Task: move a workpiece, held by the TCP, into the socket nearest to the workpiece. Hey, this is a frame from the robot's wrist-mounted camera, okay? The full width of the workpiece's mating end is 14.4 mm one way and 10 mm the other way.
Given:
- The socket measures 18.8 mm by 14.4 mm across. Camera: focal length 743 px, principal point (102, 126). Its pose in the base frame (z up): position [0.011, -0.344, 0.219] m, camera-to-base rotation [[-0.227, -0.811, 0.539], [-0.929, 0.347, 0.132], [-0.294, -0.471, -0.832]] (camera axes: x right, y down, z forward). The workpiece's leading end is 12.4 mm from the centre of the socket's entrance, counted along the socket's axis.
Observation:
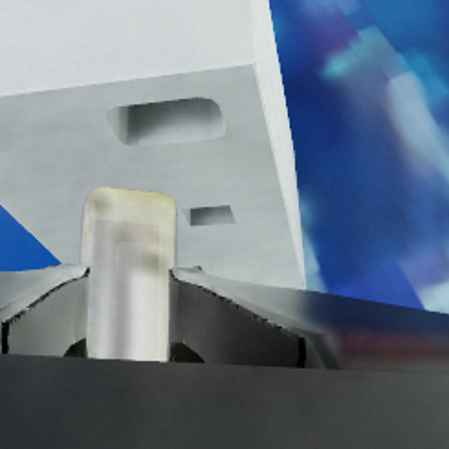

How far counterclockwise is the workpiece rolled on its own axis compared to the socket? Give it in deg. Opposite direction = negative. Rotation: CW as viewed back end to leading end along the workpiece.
-26
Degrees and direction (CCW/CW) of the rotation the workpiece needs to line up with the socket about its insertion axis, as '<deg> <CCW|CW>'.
26 CCW
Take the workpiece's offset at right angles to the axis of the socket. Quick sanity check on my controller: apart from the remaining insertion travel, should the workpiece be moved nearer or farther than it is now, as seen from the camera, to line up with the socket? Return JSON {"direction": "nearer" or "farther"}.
{"direction": "nearer"}
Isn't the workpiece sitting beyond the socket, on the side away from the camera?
Yes
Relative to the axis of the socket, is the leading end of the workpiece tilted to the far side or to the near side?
Near side
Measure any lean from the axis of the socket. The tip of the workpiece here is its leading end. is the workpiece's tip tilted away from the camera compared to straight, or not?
no
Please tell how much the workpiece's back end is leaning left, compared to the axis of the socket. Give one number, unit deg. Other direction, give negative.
1
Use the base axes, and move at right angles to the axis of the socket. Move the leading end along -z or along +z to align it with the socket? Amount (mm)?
+z, 0.1 mm
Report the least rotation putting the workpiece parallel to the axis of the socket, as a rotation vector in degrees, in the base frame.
[1, 3, 1]
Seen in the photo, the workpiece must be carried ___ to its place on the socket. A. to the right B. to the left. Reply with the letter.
A
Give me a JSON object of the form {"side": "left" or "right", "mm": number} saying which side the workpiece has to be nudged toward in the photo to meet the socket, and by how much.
{"side": "right", "mm": 6.0}
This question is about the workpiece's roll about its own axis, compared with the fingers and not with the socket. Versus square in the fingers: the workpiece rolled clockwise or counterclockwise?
Clockwise
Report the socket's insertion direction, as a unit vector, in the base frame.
[0.96, -0.28, 0.00]
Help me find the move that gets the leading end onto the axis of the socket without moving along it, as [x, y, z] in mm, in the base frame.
[-1.7, -5.9, 0.1]
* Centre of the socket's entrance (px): (166, 123)
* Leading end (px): (129, 195)
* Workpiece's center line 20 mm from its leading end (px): (125, 321)
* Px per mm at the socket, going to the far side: 2.9
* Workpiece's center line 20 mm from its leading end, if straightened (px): (126, 319)
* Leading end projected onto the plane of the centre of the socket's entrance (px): (130, 127)
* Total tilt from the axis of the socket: 4°
